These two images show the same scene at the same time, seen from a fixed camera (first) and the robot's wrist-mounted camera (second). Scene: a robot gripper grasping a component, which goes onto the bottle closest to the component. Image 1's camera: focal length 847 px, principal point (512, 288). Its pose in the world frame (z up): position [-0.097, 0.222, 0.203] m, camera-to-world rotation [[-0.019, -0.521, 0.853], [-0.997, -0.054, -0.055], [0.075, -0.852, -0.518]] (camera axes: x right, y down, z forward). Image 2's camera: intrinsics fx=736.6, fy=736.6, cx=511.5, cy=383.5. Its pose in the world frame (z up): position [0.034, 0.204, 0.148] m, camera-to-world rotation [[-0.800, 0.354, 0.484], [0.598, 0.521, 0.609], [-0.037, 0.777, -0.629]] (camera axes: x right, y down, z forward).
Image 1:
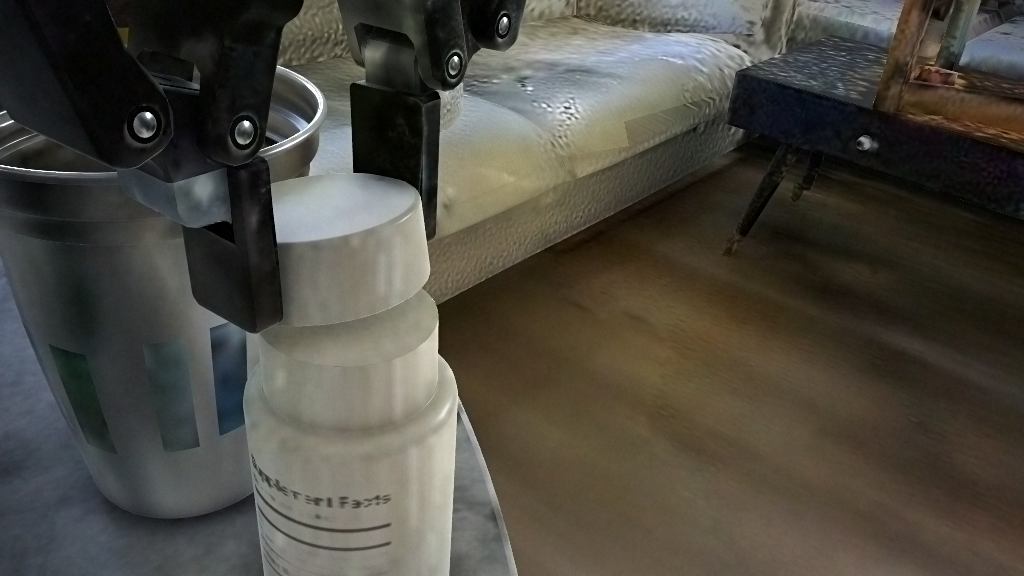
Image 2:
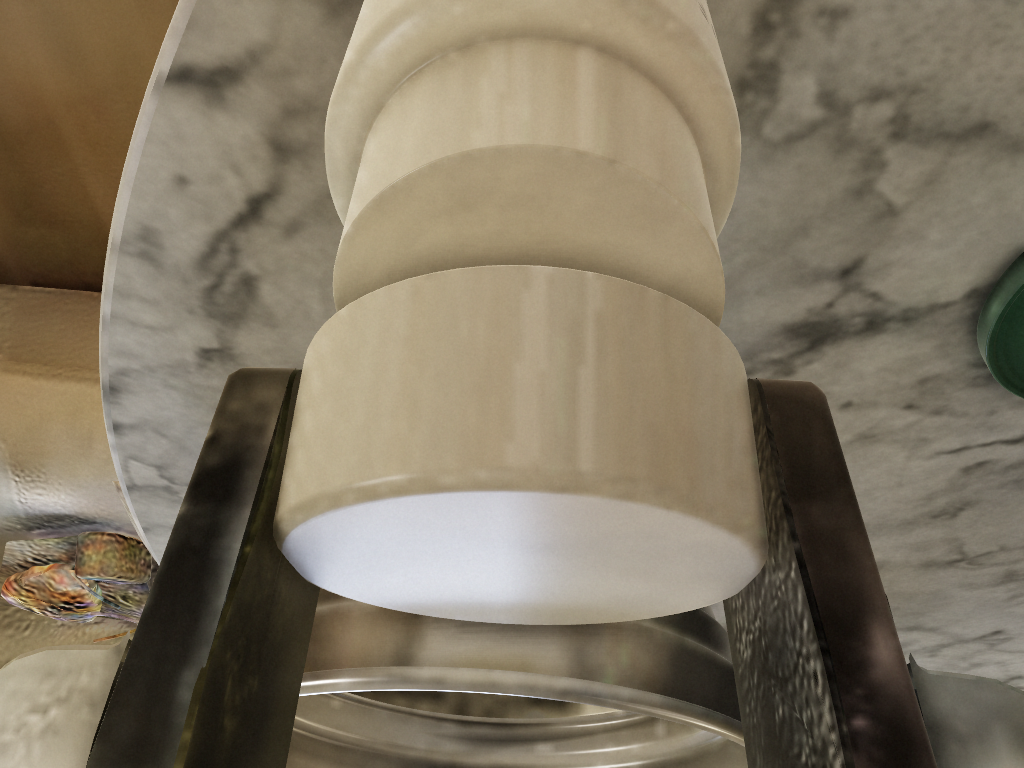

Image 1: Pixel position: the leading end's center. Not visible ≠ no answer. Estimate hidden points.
(330, 280)
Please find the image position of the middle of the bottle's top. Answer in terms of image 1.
(348, 312)
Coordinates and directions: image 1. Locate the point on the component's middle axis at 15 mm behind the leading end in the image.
(319, 219)
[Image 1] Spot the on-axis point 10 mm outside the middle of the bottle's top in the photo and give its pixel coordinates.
(347, 275)
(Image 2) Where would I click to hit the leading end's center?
(524, 400)
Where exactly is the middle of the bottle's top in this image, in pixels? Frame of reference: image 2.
(528, 319)
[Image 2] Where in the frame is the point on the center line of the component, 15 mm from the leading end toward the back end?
(521, 538)
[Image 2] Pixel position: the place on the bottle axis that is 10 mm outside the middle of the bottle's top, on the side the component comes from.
(526, 393)
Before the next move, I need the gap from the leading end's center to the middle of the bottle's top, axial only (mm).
6.3 mm
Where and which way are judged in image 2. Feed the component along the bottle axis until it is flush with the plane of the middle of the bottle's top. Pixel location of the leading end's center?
(526, 355)
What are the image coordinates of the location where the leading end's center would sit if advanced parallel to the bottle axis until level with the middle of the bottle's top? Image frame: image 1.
(331, 303)
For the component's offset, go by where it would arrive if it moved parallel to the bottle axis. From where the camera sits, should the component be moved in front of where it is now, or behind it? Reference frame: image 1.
in front
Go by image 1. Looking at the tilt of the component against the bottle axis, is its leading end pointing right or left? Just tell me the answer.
Right
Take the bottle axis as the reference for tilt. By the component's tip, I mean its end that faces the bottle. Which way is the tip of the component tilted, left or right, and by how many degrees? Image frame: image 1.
Right, 7 degrees
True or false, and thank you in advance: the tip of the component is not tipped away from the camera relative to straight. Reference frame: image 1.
True
